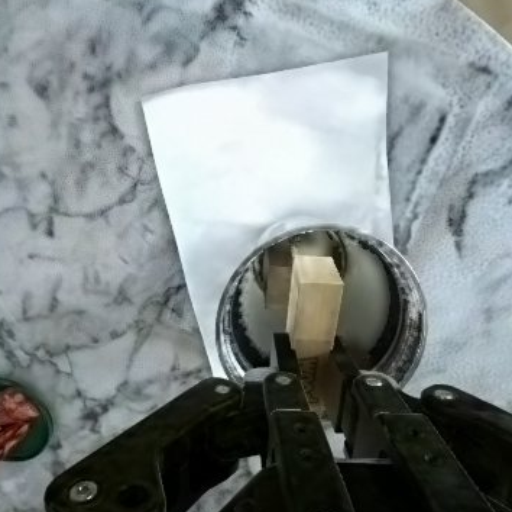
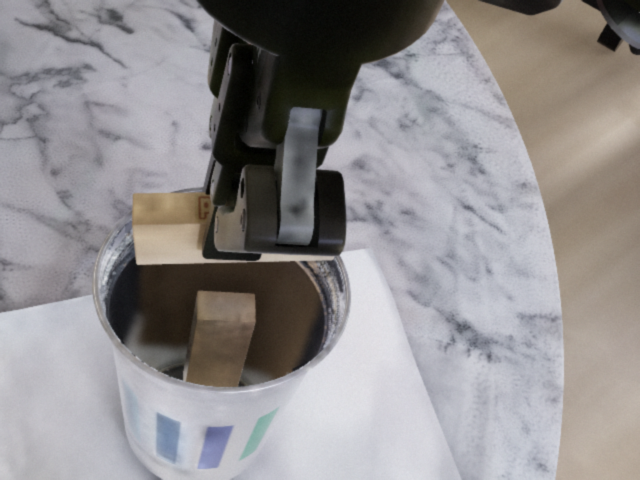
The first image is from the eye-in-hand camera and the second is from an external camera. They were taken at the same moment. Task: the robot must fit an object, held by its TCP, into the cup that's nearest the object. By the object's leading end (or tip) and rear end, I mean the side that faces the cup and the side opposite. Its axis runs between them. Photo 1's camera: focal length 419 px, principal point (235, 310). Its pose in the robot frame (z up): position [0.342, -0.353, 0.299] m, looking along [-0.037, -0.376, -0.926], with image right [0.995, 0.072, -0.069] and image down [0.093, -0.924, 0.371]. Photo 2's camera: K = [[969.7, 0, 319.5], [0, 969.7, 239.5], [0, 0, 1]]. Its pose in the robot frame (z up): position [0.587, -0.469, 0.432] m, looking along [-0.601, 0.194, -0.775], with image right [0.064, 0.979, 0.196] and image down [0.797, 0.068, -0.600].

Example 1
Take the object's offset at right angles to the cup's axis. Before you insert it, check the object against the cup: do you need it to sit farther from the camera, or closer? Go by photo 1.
Farther
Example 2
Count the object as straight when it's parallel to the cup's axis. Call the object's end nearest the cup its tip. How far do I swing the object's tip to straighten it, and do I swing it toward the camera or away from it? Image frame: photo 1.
6°, away from the camera
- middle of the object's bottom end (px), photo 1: (302, 338)
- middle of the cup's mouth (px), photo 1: (320, 334)
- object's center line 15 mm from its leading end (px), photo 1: (305, 358)
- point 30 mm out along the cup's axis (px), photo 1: (329, 368)
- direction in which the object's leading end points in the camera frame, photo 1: [0.04, -0.47, 0.88]
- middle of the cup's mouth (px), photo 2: (225, 282)
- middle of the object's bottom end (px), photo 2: (235, 247)
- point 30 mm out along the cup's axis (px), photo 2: (235, 235)
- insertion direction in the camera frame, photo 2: [-0.20, 0.60, 0.78]
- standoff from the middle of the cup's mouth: 10.9 mm
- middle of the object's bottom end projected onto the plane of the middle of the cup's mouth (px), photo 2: (231, 263)
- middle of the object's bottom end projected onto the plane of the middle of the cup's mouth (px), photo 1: (300, 327)
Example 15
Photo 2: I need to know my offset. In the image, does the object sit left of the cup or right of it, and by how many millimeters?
Right of it, 0.9 mm
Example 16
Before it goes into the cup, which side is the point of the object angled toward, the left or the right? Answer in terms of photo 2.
It's angled toward the right.
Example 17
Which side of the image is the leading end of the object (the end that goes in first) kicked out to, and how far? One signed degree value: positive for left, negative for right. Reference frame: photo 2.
-6°
